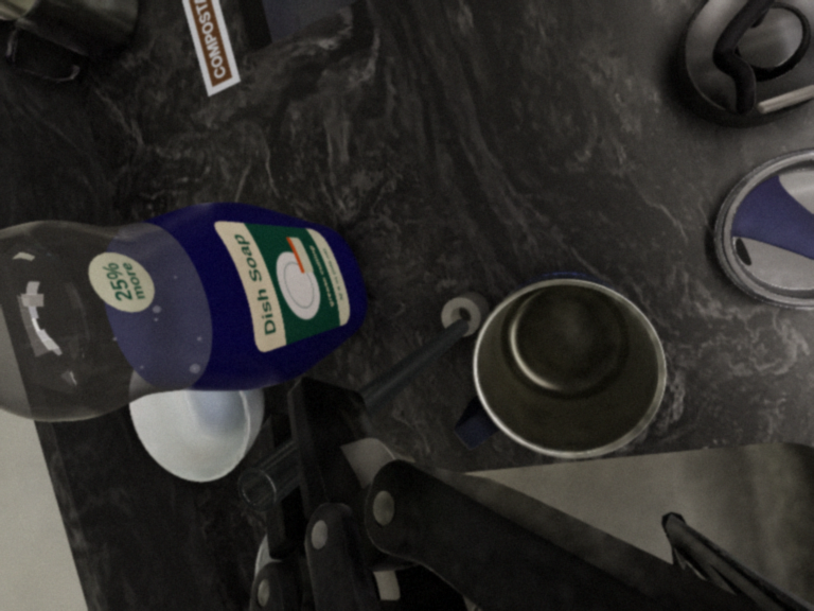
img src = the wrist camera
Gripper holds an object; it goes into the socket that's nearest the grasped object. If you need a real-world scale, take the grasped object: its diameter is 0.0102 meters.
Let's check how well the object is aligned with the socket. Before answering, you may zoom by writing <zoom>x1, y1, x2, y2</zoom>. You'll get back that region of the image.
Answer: <zoom>400, 280, 510, 390</zoom>
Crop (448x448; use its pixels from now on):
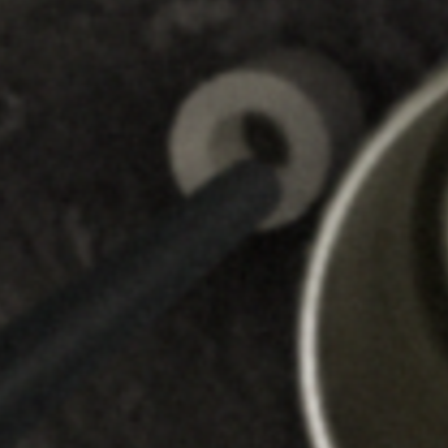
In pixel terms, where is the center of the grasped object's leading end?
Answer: (250, 189)
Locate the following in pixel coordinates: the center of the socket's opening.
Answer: (248, 150)
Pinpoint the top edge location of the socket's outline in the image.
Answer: (248, 109)
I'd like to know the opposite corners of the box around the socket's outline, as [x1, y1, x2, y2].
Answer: [207, 109, 289, 191]
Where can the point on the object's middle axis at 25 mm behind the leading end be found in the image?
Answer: (214, 218)
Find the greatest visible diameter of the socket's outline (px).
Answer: 84 px
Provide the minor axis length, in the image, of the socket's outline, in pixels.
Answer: 80 px
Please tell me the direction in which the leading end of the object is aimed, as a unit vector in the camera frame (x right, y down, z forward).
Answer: [0.32, -0.13, 0.94]
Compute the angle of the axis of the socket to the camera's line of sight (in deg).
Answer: 14°
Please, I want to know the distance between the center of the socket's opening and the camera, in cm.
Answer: 30.1 cm
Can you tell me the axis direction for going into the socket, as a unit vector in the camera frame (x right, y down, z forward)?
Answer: [0.31, -0.12, 0.94]
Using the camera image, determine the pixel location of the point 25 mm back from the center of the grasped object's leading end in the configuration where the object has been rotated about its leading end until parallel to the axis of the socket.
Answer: (216, 216)
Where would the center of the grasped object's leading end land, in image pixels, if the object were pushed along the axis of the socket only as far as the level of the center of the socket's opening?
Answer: (253, 187)
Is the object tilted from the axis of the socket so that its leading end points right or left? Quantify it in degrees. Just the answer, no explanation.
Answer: 0°
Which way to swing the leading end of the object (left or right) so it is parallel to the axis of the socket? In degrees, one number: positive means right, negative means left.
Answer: 0
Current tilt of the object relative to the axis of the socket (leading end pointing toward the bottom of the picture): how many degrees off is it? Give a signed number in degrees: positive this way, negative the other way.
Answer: -1
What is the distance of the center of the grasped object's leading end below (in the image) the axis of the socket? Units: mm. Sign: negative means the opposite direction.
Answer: 6.0
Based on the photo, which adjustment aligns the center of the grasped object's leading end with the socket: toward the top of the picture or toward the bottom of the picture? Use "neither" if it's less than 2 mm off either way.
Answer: up
